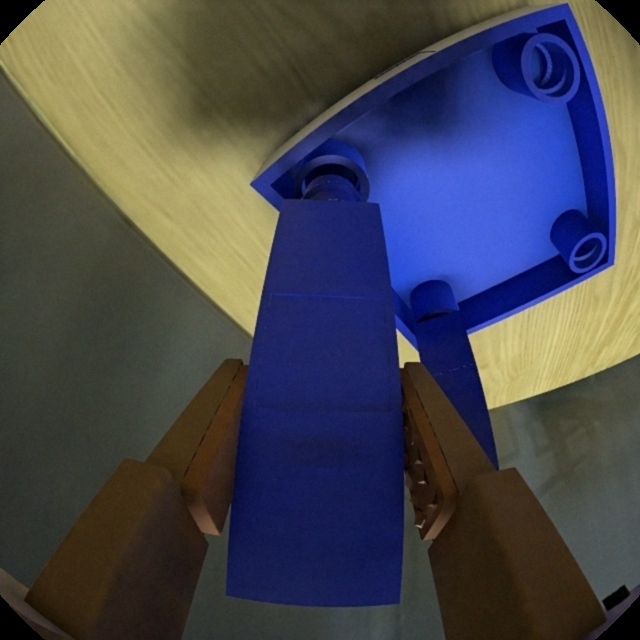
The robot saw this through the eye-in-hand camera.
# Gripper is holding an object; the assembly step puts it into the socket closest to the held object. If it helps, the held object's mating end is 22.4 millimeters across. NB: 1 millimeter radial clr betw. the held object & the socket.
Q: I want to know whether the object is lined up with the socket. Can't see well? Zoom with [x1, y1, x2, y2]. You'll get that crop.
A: [180, 100, 490, 410]
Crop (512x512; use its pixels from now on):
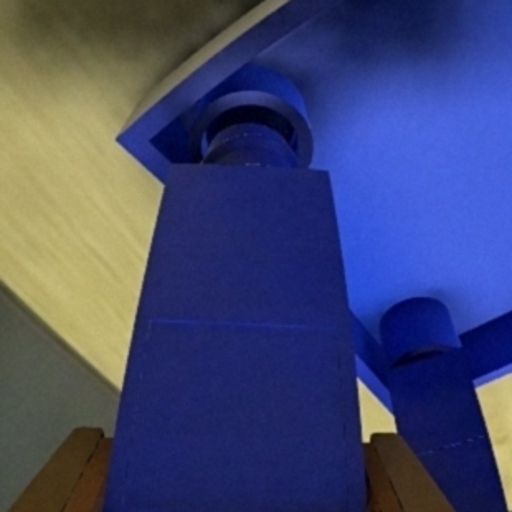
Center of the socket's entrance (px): (250, 149)
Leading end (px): (248, 157)
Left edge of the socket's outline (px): (201, 148)
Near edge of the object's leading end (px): (249, 121)
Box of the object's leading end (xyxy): [207, 121, 291, 189]
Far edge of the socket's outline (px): (249, 190)
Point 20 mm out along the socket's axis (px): (249, 186)
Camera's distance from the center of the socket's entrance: 12.4 cm
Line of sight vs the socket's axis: 25 degrees
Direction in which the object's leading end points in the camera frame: [0.05, -0.85, 0.53]
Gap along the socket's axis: 5.4 mm
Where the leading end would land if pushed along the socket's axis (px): (249, 148)

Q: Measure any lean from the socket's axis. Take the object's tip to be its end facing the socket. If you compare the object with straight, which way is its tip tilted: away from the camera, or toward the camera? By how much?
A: Toward the camera, 8 degrees

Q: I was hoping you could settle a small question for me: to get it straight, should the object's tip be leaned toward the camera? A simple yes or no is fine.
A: No
